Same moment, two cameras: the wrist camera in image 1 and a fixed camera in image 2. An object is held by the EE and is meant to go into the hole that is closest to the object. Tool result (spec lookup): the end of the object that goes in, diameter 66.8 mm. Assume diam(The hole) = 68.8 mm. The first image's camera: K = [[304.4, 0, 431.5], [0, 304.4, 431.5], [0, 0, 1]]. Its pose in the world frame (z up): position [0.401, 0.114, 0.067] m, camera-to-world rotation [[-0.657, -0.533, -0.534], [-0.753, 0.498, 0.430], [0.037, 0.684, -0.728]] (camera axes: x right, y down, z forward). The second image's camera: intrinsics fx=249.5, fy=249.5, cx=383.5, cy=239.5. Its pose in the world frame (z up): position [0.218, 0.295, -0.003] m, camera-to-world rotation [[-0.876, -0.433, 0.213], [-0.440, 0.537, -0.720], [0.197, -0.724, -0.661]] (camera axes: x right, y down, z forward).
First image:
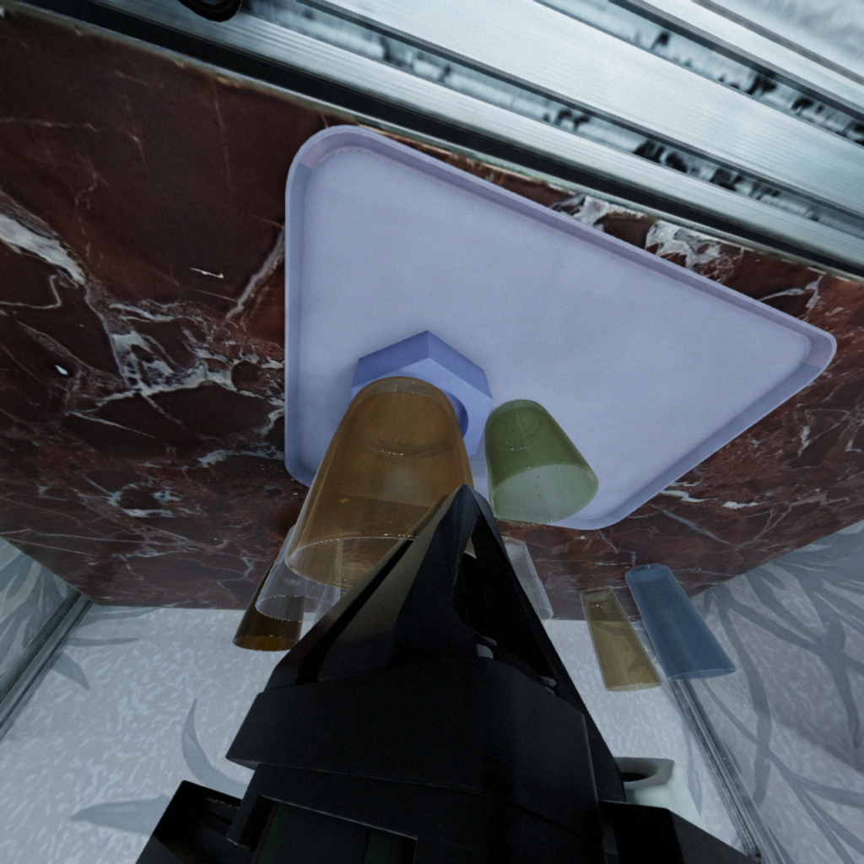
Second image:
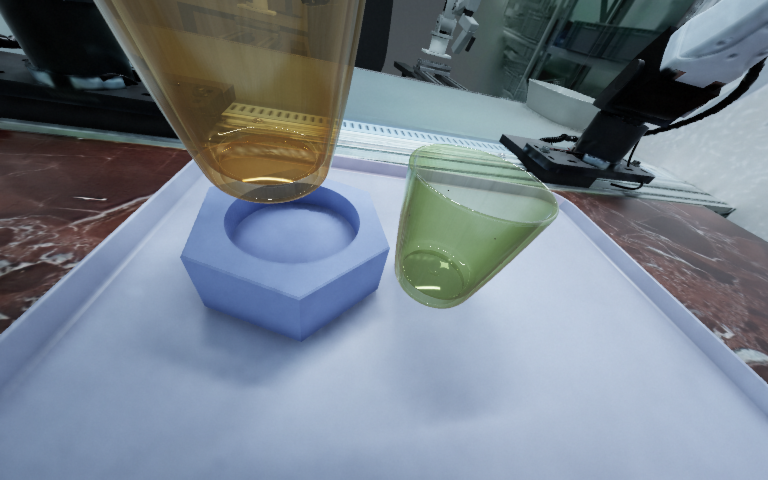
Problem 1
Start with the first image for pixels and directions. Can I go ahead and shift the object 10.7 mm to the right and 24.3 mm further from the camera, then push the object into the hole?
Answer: No. Tilt the object's tail end 2.1 degrees to the right and 7.3 degrees nearer to the camera, pivoting on its leading end. Then make that move, and guide it straight in.
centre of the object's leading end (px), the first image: x=403, y=412
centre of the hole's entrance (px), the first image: x=419, y=425
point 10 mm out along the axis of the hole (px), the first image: x=419, y=435
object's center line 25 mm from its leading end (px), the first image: x=400, y=444
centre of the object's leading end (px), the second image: x=271, y=168
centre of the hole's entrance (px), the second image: x=297, y=215
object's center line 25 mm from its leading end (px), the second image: x=264, y=124
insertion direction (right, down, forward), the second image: [-0.20, 0.72, 0.66]
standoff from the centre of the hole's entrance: 15.0 mm
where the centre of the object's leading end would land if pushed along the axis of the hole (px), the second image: x=274, y=191
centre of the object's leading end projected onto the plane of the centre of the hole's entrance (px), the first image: x=404, y=397
